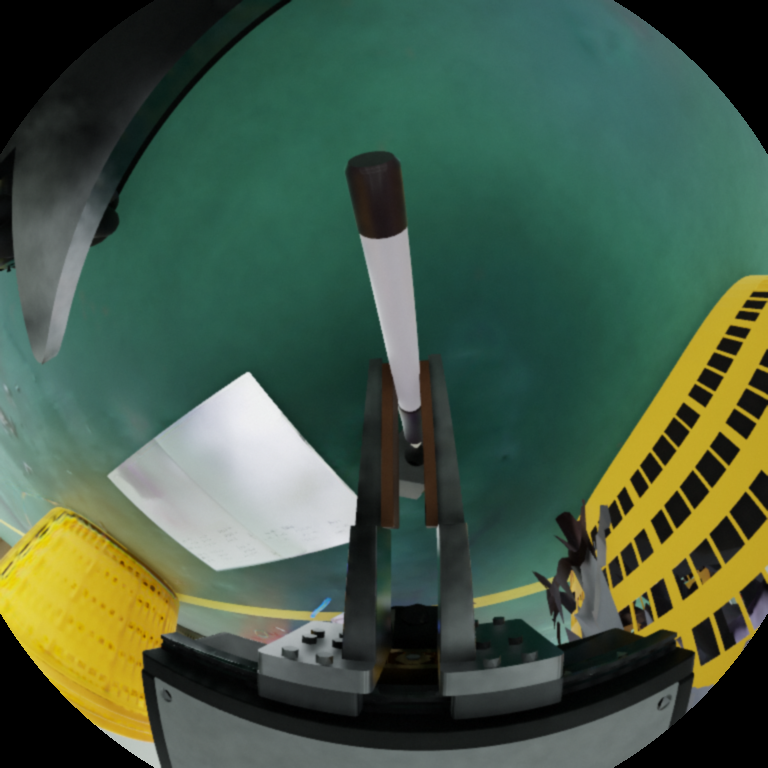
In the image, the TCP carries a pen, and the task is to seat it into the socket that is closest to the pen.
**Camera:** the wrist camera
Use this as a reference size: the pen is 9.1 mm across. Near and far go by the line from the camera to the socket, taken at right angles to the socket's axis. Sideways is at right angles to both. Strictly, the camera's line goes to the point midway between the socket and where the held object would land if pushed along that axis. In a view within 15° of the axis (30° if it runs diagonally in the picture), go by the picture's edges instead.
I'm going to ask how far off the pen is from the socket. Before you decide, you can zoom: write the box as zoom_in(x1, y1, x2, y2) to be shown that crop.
zoom_in(360, 400, 460, 500)
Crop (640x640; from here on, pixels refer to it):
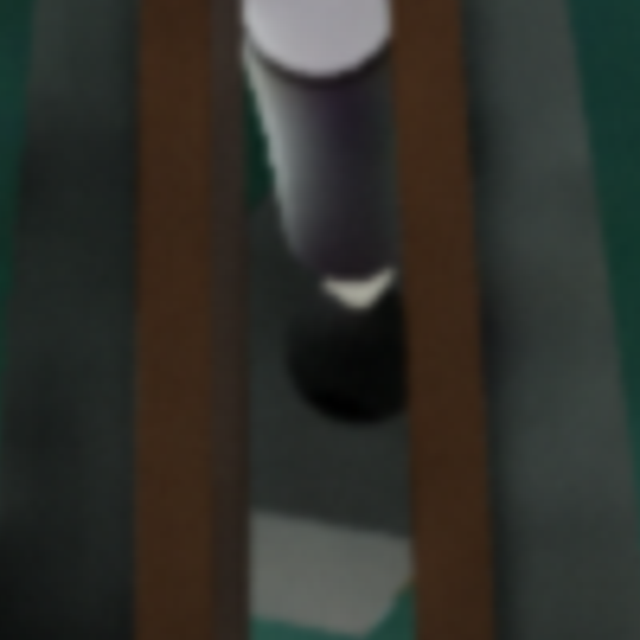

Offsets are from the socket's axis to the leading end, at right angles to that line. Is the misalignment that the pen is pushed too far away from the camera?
Yes

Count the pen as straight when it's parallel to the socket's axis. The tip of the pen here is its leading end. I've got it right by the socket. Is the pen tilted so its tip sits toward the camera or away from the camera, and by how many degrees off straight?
Tip away from the camera, 4°

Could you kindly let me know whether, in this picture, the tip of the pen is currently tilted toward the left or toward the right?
The tip is tilted toward the right.

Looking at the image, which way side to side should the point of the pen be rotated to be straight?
Left

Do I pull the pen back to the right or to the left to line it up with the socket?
right

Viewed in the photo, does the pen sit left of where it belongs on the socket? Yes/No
Yes

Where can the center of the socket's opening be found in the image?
(360, 351)

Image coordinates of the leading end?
(361, 303)

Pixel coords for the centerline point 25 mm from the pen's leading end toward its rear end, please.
(347, 203)

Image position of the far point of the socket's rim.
(383, 283)

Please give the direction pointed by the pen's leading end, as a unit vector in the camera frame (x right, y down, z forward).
[0.13, 0.47, 0.87]

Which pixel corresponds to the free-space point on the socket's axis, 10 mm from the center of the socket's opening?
(373, 314)

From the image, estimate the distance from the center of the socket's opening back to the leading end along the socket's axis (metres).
0.0011

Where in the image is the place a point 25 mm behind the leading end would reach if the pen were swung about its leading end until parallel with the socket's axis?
(397, 194)

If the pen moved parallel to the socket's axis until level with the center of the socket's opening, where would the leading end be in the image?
(359, 307)
